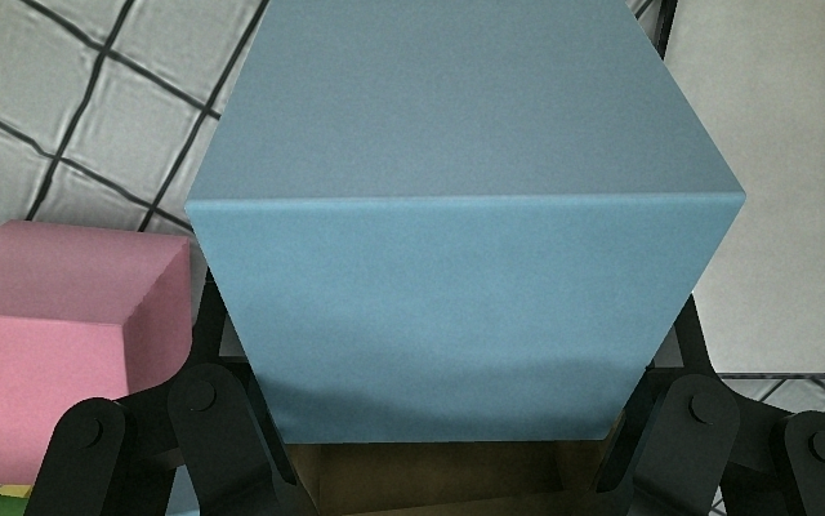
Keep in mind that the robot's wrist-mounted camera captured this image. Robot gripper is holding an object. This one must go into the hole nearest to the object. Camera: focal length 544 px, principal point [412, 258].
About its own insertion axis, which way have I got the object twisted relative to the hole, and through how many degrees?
Clockwise, through 6 degrees.
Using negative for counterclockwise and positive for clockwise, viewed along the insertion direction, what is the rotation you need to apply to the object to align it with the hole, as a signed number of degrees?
-6°
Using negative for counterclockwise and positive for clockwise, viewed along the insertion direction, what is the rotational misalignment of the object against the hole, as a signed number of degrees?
+6°
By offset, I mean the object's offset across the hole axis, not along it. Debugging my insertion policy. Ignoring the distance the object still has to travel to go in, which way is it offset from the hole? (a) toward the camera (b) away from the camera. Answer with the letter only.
b
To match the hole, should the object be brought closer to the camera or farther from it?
Closer
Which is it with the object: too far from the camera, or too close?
Too far from the camera, 3.5 mm.
